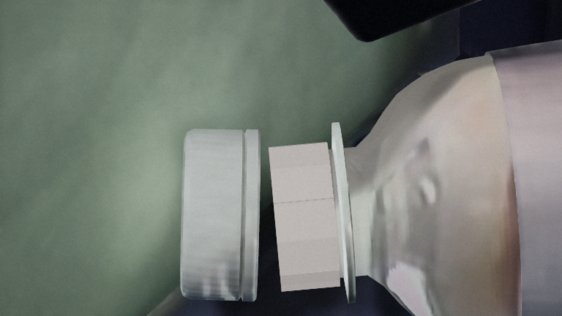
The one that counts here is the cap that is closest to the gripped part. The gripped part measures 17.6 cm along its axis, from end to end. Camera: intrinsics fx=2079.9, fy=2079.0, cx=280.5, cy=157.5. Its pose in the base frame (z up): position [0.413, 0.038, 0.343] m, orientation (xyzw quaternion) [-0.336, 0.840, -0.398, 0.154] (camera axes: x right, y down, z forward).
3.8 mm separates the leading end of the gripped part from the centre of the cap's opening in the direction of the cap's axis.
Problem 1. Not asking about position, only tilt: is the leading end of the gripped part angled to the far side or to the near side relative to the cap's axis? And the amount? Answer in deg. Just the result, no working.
Far side, 2°
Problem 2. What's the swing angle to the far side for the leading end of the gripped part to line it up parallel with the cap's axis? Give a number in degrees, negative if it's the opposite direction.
-2
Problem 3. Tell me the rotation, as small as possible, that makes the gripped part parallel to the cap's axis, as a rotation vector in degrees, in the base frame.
[4, -4, -3]
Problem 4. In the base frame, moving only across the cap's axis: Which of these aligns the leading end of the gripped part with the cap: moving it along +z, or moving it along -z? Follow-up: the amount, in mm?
-z, 0.5 mm
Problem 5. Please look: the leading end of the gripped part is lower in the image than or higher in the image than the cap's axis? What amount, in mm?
Lower, 0.8 mm
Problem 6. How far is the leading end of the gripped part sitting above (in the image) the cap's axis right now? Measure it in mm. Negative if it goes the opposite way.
-0.8
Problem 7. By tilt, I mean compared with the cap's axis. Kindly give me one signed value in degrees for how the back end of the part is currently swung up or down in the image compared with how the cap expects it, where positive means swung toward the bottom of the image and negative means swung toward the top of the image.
-6°
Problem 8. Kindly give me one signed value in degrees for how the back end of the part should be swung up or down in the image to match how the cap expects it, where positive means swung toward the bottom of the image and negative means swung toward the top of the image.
+6°
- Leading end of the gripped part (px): (274, 218)
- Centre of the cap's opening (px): (257, 215)
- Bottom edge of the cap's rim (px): (256, 292)
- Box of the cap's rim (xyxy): [255, 139, 260, 291]
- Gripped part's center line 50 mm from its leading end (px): (496, 198)
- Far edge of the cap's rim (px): (256, 215)
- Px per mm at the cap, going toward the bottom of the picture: 4.4
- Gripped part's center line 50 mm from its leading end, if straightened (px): (496, 223)
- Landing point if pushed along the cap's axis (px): (257, 218)
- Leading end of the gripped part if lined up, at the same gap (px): (274, 215)
